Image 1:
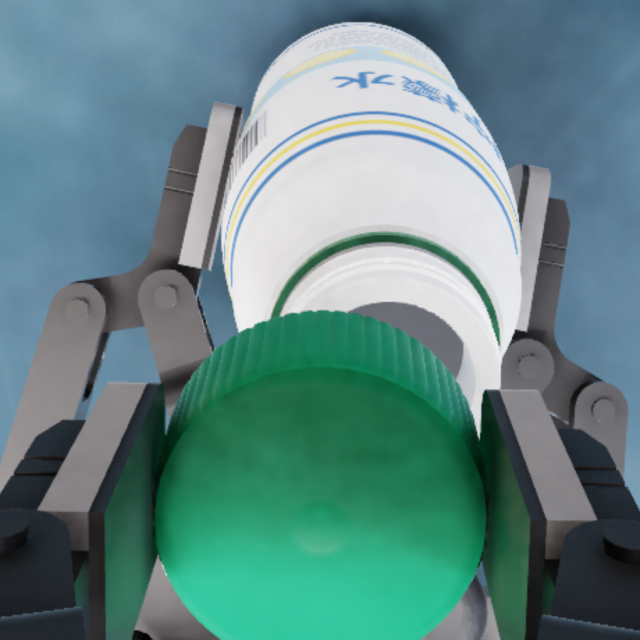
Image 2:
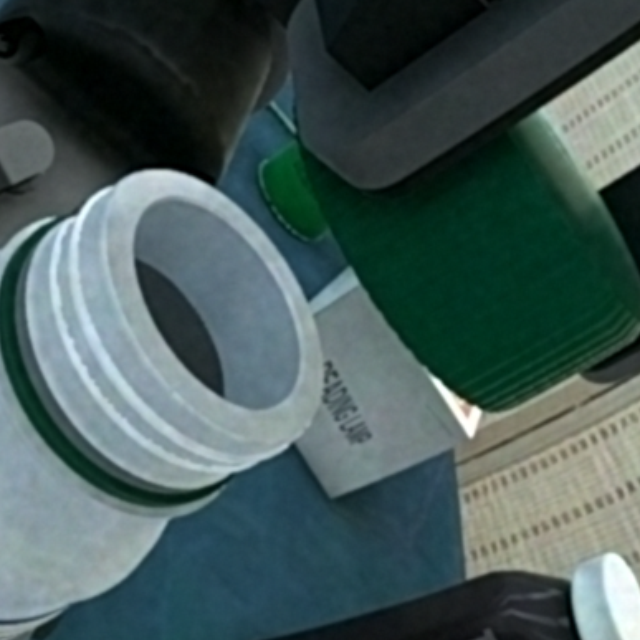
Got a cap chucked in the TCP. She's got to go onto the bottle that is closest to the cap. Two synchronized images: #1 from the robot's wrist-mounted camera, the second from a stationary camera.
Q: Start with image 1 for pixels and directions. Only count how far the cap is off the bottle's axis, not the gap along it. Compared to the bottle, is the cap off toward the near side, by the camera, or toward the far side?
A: Toward the far side, 1 mm.
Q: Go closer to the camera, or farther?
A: Closer.
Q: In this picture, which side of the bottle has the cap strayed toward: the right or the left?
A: It has strayed toward the left.
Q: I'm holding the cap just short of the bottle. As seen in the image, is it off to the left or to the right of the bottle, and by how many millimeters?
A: To the left, 10 mm
